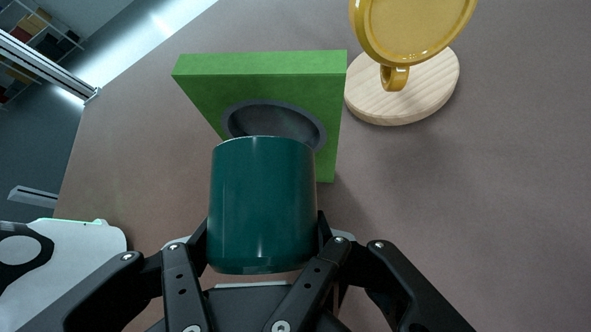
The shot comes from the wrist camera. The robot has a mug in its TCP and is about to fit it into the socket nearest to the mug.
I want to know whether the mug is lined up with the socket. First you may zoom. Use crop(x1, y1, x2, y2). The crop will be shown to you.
crop(80, 0, 400, 320)
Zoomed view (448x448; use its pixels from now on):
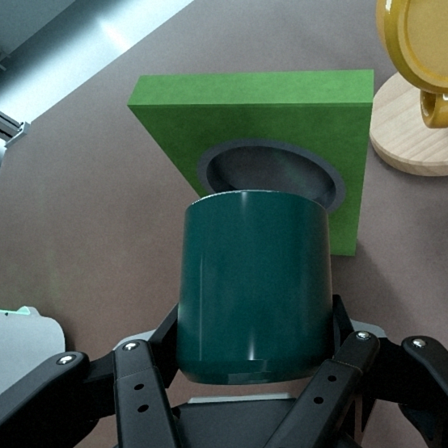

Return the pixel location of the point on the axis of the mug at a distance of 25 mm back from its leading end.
[258, 266]

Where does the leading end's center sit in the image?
[258, 218]

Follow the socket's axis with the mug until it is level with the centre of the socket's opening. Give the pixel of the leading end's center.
[266, 176]

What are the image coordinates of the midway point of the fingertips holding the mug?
[262, 308]

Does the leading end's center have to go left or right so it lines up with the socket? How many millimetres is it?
4.2 mm right

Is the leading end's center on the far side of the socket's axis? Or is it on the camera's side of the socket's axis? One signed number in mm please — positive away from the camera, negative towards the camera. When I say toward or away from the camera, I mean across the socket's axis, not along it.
-12.4

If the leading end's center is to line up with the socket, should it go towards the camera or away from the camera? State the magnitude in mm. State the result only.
12.4 mm away

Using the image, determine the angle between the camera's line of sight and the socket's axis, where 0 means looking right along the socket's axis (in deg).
59

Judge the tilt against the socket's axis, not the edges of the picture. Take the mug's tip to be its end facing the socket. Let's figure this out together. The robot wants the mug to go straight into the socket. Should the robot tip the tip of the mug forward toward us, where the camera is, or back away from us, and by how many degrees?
Back away from us, 5 degrees.

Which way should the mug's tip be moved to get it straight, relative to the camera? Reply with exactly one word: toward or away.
away

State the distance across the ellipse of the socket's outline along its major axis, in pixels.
132

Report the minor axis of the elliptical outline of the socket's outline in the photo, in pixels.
69

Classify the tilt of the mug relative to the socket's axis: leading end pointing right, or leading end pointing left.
left

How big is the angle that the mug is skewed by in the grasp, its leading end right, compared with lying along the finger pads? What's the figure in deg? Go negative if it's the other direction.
0

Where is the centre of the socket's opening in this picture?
[271, 189]

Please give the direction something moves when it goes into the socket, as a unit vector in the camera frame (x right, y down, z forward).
[0.11, -0.91, 0.41]
